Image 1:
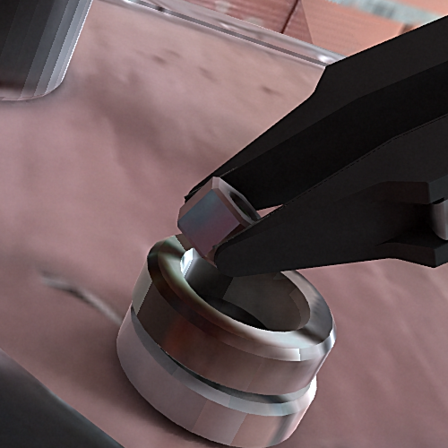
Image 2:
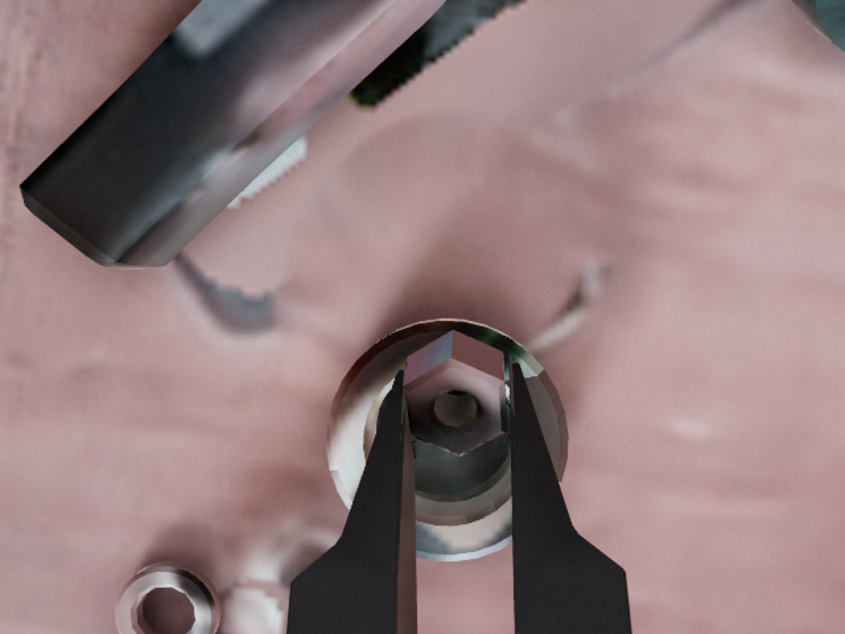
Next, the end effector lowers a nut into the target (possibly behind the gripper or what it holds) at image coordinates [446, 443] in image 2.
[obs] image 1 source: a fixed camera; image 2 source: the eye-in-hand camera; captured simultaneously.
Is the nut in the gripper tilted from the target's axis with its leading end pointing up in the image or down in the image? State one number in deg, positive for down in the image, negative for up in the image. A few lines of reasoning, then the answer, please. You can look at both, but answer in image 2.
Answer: Leading end at (457, 375)
10 mm back along its center line: (455, 411)
If it were straight, that would be at (456, 383)
The difference has a component of 29.3 px down in the image
At about 7.29 px/mm, that's 29.3 / 7.29 = 4.0 mm
Its tail end leans asin(4.0 / 10) = 24° that way, so its leading end points up in the image
=> -24
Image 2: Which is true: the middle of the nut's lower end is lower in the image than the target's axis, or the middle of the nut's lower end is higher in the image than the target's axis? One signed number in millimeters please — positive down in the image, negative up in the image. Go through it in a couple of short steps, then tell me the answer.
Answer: Leading end at (457, 375), target at (446, 443)
Gap along the axis ≈ 6.4 mm
Pushed straight in, it lands at (457, 371)
Its miss has a component of 72.3 px up in the image
Scale that way ≈ 6.44 px/mm
Offset = 72.3 / 6.44 = 11.2 mm
=> -11.2
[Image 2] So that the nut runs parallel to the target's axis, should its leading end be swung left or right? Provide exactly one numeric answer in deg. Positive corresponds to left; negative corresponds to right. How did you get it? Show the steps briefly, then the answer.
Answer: Leading end at (457, 375)
10 mm back along its center line: (455, 411)
If it were straight, that would be at (456, 383)
The difference has a component of 1.4 px left
At about 7.32 px/mm, that's 1.4 / 7.32 = 0.2 mm
Its tail end leans asin(0.2 / 10) = 1° that way, so its leading end points right
=> 1
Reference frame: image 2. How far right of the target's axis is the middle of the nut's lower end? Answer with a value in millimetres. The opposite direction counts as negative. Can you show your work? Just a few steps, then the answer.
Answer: Leading end at (457, 375), target at (446, 443)
Gap along the axis ≈ 6.4 mm
Pushed straight in, it lands at (457, 371)
Its miss has a component of 10.7 px right
Scale that way ≈ 6.47 px/mm
Offset = 10.7 / 6.47 = 1.7 mm
=> 1.7
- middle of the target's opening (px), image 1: (245, 287)
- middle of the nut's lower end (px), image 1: (202, 244)
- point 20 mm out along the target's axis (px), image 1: (292, 197)
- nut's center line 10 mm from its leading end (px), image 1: (243, 206)
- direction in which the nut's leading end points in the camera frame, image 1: [-0.68, 0.65, 0.34]
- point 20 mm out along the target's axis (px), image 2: (444, 470)
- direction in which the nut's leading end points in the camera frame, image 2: [0.06, -0.44, 0.90]
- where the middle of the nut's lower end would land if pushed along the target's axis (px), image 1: (189, 272)
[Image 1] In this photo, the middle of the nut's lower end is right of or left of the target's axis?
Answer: left
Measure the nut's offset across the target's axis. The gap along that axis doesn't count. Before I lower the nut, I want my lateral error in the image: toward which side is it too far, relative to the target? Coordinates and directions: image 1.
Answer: The left.
